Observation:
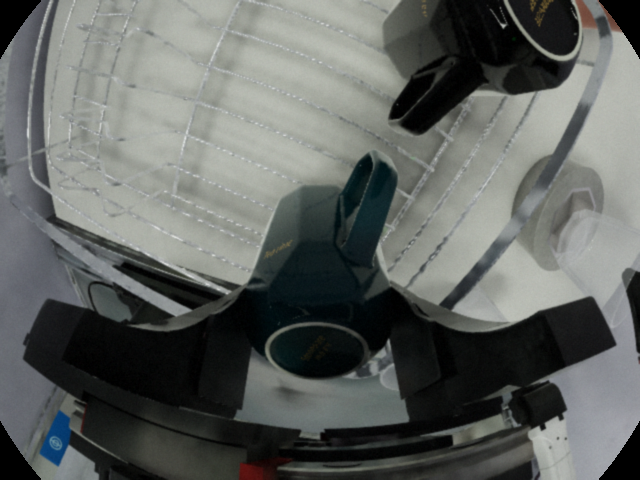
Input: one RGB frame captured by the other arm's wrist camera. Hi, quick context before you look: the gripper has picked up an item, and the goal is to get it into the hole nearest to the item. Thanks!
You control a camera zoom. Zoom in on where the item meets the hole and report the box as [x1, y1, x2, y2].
[480, 150, 630, 300]
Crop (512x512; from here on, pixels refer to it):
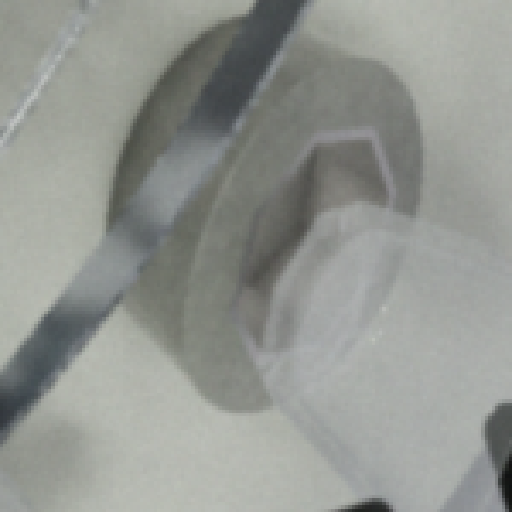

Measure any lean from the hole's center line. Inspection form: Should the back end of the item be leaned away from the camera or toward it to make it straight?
The back end should be leaned 3° toward the camera.

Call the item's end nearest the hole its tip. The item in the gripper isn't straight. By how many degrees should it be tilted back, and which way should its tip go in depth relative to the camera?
3°, tip away from the camera

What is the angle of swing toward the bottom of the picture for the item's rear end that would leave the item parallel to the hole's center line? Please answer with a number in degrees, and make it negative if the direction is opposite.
7

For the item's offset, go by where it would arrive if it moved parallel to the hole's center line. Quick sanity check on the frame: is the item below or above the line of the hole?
Below

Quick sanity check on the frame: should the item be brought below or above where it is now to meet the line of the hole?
Above

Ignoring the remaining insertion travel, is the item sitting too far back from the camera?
No.

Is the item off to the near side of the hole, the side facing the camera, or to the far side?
near

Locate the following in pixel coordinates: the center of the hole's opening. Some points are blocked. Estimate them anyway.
(319,250)

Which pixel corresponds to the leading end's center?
(321,305)

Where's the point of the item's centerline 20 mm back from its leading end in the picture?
(367,335)

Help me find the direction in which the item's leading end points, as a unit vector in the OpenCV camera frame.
[-0.03, -0.41, 0.91]

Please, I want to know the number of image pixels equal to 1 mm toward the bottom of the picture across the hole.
3.1

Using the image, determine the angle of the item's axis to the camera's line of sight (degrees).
62°

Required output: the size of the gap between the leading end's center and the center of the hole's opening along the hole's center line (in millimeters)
16.9 mm

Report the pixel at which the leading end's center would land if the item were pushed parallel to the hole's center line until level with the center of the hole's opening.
(287,277)
